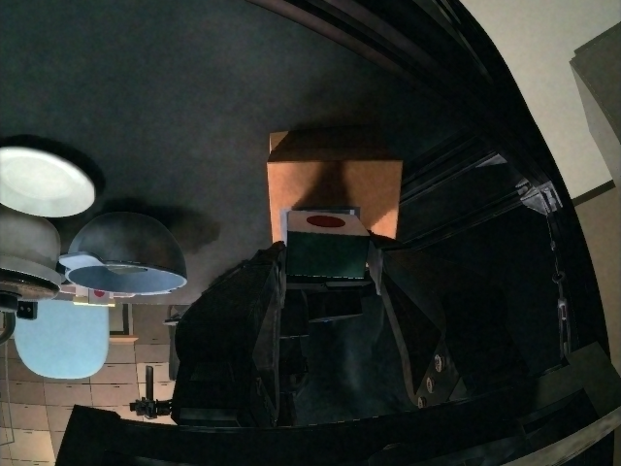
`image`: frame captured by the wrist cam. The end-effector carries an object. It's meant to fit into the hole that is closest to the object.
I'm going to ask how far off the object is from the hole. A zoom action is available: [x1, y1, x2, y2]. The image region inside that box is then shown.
[250, 170, 380, 300]
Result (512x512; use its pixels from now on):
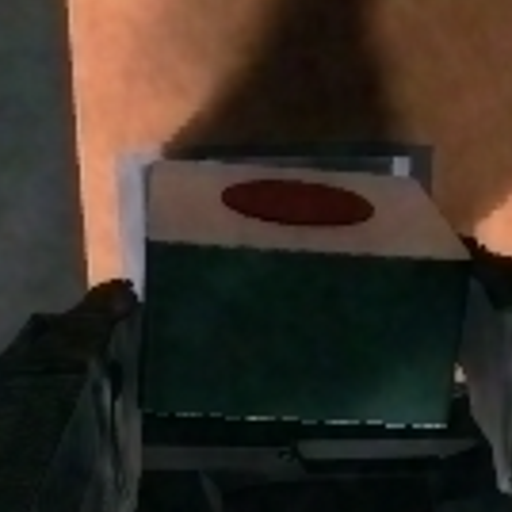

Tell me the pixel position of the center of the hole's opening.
(275, 230)

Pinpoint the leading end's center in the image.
(277, 239)

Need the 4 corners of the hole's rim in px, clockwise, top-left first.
(139, 161), (410, 153), (403, 295), (147, 304)

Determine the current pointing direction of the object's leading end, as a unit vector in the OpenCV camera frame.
[-0.04, -0.31, 0.95]

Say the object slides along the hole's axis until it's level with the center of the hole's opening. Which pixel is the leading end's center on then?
(276, 230)

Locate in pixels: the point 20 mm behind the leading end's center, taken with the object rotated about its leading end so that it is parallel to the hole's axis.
(289, 313)

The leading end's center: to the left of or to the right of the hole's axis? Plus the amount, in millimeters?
0.1 mm right

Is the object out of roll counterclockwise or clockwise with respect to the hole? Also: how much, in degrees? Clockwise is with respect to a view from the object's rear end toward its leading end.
6° clockwise

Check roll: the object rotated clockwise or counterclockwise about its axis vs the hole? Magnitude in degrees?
6° clockwise

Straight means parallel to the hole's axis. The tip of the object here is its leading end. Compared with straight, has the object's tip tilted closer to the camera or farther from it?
Farther from the camera.

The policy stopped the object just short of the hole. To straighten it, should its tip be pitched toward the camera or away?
Its tip should be pitched toward the camera.

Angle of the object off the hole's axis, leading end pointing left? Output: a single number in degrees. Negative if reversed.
1

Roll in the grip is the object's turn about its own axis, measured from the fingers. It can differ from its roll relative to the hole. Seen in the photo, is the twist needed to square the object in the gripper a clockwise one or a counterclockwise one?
It's a counterclockwise twist.
